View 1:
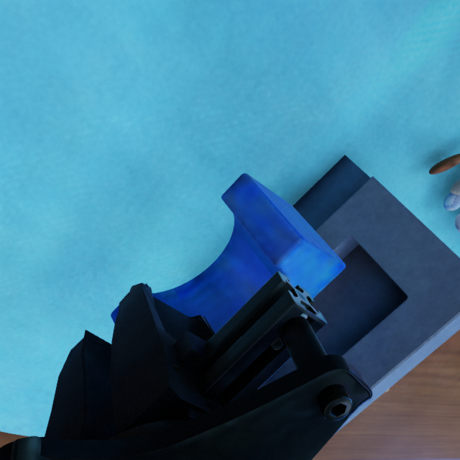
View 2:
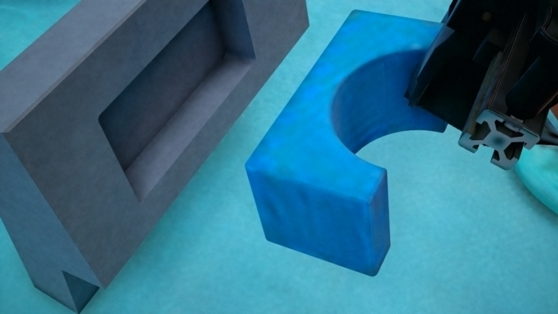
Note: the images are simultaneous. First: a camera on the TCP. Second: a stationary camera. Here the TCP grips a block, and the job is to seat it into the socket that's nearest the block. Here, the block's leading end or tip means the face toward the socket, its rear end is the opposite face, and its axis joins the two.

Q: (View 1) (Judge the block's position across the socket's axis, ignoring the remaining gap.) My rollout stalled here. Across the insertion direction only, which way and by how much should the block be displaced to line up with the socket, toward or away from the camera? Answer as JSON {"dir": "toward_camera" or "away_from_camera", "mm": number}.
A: {"dir": "toward_camera", "mm": 7}
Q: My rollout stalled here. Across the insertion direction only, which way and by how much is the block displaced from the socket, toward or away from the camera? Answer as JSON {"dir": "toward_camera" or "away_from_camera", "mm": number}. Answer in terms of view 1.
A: {"dir": "away_from_camera", "mm": 7}
